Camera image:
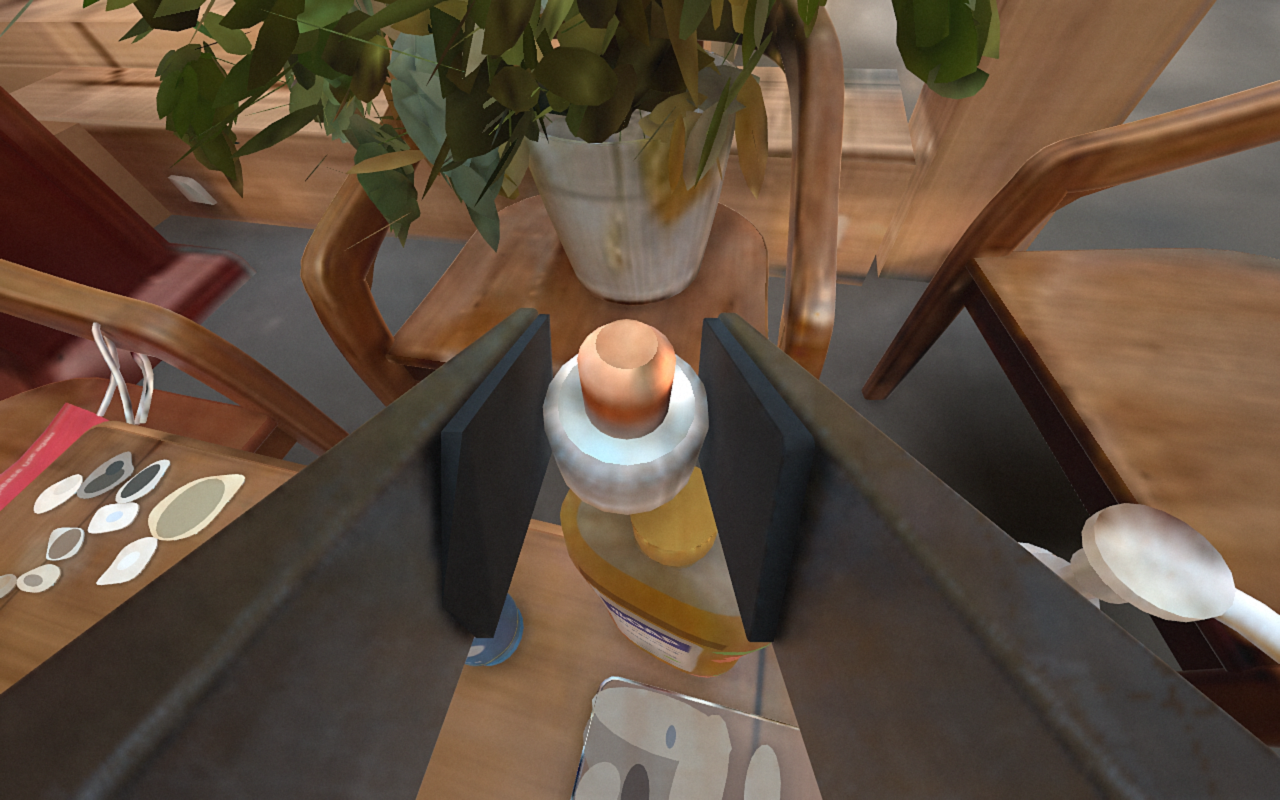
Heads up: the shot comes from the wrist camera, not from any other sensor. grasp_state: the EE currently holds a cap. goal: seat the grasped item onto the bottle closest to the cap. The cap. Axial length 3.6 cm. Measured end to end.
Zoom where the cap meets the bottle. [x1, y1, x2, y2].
[480, 200, 890, 610]
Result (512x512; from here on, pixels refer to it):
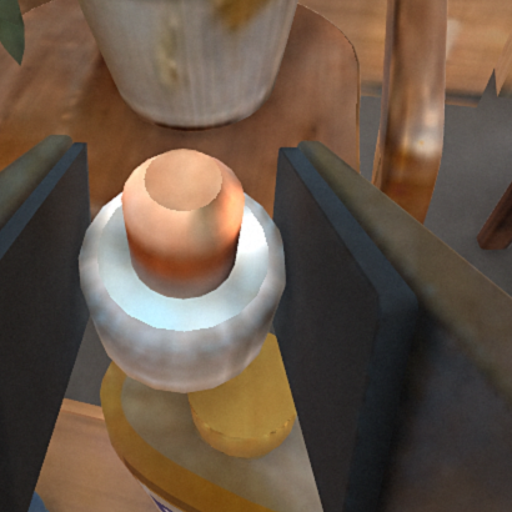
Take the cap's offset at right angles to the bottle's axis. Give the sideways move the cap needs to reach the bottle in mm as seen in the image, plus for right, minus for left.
+10 mm
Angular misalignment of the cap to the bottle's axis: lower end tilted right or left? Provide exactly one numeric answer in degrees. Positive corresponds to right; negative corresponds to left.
-5
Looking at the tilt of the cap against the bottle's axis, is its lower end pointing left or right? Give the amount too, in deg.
Left, 5 degrees
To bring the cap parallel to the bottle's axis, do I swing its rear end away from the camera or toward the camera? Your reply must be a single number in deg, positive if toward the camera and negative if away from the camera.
-5
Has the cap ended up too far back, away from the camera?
Yes
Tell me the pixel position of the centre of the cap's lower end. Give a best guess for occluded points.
x=183, y=305
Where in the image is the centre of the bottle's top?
x=243, y=379
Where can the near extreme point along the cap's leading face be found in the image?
x=188, y=393
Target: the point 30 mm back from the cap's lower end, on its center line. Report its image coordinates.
x=183, y=208
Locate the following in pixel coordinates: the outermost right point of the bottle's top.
x=302, y=374
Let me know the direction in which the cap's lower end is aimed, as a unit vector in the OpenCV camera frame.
[-0.03, 0.50, 0.86]
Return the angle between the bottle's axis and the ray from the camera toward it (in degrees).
21 degrees
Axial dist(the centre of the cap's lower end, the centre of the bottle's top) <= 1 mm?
No
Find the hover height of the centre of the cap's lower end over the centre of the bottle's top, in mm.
29 mm
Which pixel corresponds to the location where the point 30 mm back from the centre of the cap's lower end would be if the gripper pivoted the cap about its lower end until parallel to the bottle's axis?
x=163, y=194
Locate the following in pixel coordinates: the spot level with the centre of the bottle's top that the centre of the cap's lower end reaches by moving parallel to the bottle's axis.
x=194, y=368
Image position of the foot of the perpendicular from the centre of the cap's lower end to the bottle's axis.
x=244, y=316
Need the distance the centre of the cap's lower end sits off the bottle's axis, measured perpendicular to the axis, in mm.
11 mm
